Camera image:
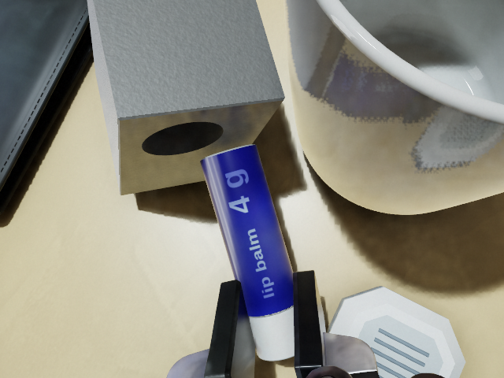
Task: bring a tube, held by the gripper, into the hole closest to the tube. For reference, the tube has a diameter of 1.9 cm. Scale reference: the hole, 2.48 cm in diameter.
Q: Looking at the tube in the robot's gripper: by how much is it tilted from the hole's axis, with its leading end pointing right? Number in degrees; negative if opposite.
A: -2

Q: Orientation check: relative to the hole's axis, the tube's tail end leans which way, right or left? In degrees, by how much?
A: 2 deg right

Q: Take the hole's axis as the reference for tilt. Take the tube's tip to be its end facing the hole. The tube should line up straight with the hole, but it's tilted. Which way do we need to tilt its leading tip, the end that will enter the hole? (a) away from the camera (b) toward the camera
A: a

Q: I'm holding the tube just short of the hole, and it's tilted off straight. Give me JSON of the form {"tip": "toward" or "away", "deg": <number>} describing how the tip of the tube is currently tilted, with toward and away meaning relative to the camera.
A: {"tip": "toward", "deg": 14}

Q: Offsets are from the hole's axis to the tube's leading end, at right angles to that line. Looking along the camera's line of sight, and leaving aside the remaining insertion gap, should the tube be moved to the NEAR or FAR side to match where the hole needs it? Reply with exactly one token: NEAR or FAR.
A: NEAR

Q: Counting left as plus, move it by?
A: 12.5 mm

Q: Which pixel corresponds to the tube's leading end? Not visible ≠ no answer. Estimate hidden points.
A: (227, 151)

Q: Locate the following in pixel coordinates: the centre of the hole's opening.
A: (183, 139)

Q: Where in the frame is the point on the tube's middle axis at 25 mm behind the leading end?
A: (249, 225)

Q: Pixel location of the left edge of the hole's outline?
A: (142, 149)

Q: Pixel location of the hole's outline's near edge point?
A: (177, 124)

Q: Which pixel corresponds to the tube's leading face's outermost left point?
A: (199, 159)

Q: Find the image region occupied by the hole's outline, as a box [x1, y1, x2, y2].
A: [142, 121, 223, 155]

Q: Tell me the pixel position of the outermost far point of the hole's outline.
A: (188, 152)

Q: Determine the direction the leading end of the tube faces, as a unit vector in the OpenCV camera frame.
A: [-0.28, -0.96, -0.03]

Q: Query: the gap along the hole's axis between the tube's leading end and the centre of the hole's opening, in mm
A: 3.9

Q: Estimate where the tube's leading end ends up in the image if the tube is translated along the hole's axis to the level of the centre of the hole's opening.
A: (224, 140)

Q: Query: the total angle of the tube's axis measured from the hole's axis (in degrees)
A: 14
